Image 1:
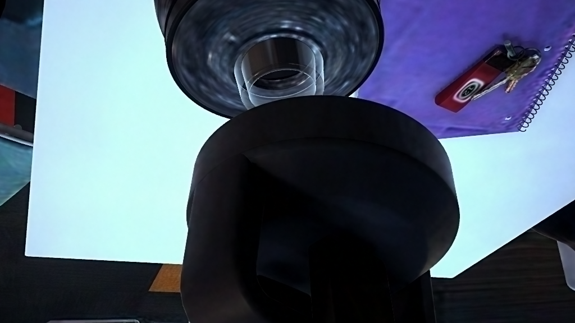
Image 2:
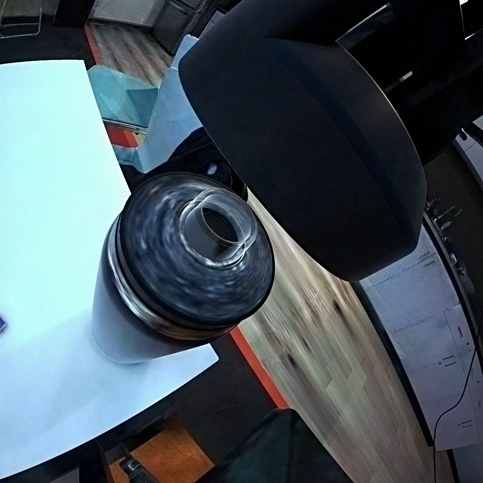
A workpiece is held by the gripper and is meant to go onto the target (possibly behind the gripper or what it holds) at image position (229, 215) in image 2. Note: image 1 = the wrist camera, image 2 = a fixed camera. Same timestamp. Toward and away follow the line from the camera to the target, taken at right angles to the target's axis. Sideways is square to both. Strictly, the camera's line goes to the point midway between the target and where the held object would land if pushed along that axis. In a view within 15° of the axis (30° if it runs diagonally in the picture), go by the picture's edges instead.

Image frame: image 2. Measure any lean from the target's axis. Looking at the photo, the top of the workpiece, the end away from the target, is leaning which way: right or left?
right

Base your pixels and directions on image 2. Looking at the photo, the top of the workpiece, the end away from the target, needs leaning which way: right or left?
left

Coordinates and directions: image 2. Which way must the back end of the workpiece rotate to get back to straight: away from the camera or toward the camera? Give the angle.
Toward the camera, 9.5°

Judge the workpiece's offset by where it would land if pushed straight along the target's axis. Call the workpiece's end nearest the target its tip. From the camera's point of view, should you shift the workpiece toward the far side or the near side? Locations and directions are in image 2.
The far side
